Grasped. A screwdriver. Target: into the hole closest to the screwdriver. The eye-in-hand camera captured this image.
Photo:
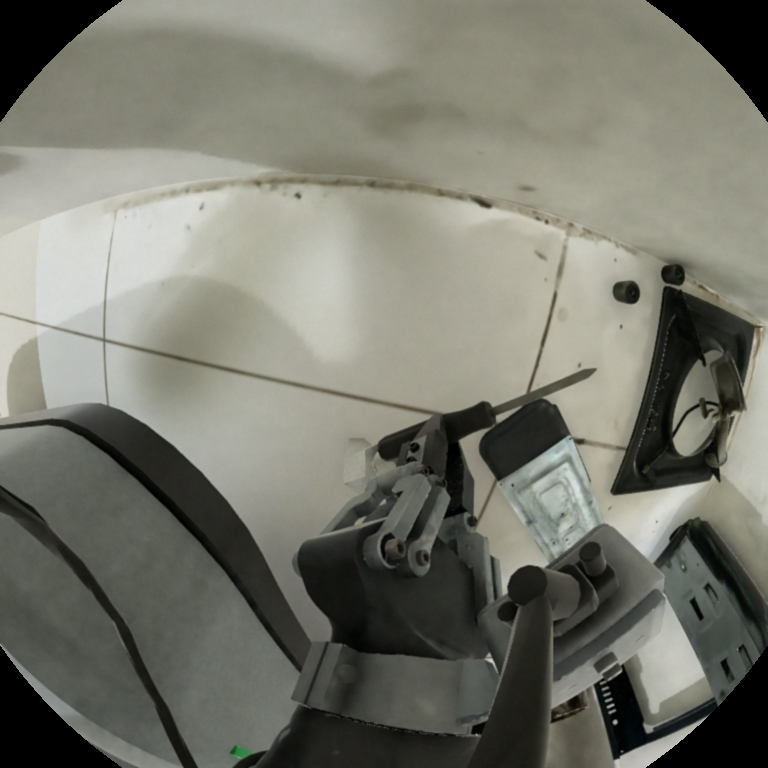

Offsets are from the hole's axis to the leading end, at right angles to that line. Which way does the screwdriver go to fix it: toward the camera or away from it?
Toward the camera, 2.8 mm.
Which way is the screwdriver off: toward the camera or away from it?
Away from the camera, 2.8 mm.
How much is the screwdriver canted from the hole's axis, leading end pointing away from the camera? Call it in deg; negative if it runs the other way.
-9.6
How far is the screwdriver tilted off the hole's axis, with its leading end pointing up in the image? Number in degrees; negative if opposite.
3.5
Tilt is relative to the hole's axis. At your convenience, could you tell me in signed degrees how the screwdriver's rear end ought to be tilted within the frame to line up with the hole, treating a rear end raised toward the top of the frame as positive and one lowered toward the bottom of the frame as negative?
+3.5°
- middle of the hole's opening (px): [384, 465]
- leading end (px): [384, 450]
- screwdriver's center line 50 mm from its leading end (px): [446, 429]
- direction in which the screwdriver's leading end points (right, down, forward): [-0.73, 0.37, 0.58]
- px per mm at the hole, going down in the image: 1.5
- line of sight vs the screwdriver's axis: 50.1 deg
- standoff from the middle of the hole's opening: 2.4 mm
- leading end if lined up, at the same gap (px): [386, 464]
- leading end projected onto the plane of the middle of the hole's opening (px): [382, 451]
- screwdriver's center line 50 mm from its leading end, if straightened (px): [436, 427]
